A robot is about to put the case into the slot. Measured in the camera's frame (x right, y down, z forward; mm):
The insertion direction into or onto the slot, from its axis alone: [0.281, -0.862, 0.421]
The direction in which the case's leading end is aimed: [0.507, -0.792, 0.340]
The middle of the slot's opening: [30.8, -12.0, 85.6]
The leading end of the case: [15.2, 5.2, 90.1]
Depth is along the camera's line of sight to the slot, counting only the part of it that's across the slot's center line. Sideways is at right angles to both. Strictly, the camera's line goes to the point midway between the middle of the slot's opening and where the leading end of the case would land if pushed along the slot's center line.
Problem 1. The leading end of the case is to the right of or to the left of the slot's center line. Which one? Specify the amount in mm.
12.6 mm left
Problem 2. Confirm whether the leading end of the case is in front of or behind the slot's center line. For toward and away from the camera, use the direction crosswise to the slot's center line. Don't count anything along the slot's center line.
behind
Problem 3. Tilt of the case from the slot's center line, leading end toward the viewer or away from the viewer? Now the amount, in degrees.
1° toward
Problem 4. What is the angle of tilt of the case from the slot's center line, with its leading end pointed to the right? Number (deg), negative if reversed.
14
